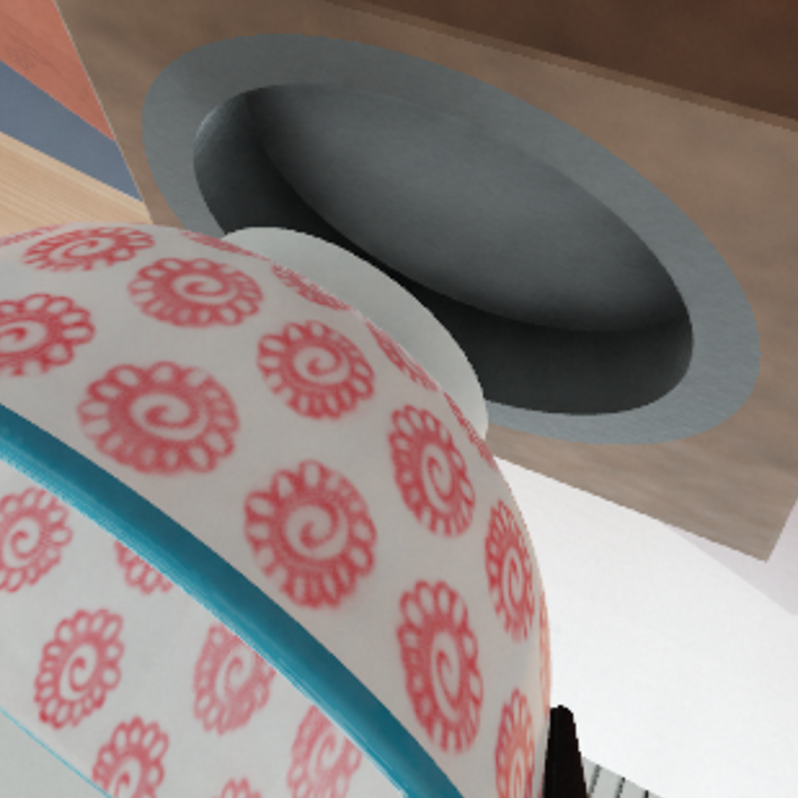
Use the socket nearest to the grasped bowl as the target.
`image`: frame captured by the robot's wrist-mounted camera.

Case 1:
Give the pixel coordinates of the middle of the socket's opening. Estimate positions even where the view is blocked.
(429, 268)
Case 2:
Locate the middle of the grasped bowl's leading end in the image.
(345, 347)
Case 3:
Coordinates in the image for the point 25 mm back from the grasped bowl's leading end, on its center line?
(249, 475)
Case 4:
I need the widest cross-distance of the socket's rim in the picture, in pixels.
543
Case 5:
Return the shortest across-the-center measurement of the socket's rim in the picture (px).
250
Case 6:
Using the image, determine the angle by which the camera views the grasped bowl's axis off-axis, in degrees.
62
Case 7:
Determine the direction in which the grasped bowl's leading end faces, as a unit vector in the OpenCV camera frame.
[0.50, -0.59, 0.63]
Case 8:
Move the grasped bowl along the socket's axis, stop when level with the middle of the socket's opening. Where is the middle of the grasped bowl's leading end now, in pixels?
(389, 261)
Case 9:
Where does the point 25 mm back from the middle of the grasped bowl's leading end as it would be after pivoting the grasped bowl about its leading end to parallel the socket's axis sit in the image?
(268, 495)
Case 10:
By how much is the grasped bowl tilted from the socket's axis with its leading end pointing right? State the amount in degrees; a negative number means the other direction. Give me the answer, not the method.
8
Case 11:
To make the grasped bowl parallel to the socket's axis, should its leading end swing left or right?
Left
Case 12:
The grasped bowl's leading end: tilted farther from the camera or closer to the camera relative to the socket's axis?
Farther
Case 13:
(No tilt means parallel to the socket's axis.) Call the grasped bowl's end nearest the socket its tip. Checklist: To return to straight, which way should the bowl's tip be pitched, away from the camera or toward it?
The tip should be pitched 7° toward the camera.
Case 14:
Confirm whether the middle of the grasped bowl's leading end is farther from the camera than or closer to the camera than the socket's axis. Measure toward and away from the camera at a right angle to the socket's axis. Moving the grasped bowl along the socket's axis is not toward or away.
Farther
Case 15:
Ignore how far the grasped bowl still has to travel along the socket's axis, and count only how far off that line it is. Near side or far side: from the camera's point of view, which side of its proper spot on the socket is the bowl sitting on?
Far side
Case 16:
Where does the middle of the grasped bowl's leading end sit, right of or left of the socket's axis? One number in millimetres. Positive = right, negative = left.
-6
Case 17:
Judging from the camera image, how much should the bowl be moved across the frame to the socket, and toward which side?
6 mm toward the right
